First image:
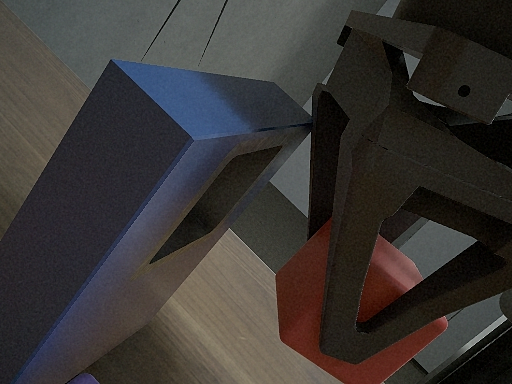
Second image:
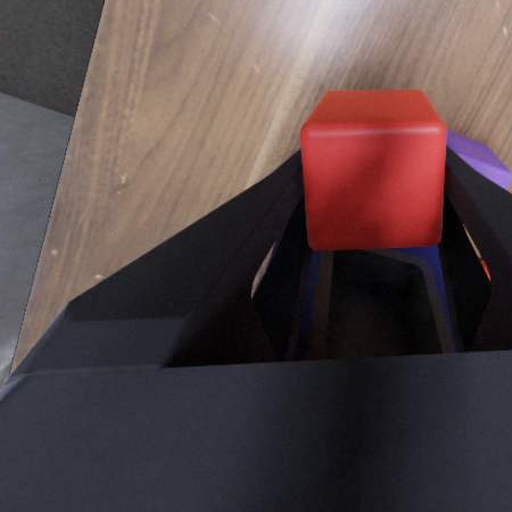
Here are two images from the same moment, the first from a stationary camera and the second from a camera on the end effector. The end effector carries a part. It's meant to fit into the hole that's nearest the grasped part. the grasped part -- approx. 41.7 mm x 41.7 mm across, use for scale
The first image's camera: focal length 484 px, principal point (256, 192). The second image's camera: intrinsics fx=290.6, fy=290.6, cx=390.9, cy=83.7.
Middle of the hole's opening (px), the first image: (220, 200)
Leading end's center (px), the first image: (311, 267)
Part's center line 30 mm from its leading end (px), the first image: (370, 311)
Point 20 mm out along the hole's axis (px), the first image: (264, 243)
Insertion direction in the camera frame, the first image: [-0.71, -0.68, 0.16]
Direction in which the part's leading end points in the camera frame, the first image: [-0.77, -0.59, -0.25]
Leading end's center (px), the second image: (375, 209)
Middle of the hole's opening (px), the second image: (384, 301)
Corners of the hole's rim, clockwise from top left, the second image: (334, 242), (421, 266), (449, 381), (324, 357)
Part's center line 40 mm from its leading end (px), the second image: (374, 107)
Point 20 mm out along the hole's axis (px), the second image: (405, 263)
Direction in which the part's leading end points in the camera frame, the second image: [0.00, 0.97, 0.23]
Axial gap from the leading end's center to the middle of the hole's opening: 37 mm
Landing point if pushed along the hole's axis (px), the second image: (338, 282)
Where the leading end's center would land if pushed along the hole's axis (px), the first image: (239, 197)

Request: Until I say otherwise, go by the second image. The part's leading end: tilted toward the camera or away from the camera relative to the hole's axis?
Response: Away

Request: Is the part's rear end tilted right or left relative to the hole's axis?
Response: Left

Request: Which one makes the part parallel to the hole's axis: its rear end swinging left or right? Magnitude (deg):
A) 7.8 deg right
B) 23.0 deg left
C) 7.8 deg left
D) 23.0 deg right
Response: D

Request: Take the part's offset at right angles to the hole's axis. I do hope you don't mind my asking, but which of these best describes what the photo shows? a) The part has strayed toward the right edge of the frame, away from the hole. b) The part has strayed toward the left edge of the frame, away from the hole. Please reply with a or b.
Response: b

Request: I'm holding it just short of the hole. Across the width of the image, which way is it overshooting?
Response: To the left.

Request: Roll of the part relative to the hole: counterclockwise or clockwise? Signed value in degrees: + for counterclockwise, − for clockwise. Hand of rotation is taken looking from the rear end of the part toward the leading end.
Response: -4.0

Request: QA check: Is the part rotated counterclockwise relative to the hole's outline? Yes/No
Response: No
